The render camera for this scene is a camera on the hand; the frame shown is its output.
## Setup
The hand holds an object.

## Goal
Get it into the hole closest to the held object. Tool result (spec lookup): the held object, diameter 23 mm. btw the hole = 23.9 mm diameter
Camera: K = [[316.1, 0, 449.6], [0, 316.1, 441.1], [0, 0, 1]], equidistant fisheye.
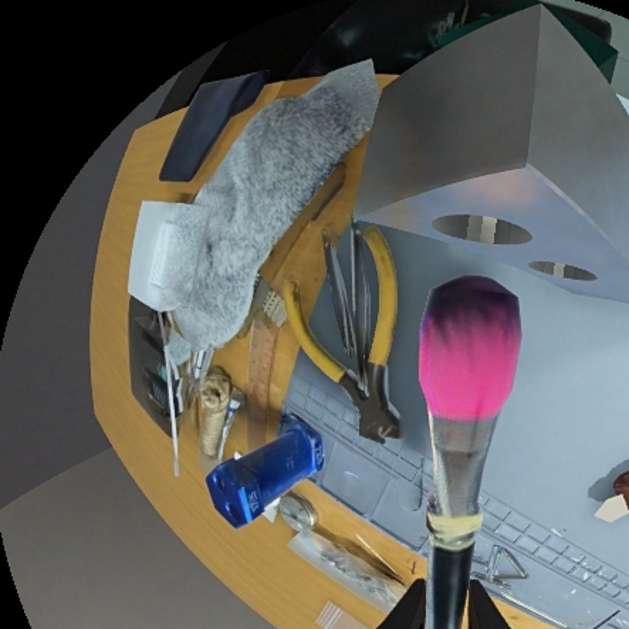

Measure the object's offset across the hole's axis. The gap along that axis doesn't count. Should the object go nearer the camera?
No

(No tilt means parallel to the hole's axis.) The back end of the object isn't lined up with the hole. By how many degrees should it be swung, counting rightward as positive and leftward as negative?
-4°
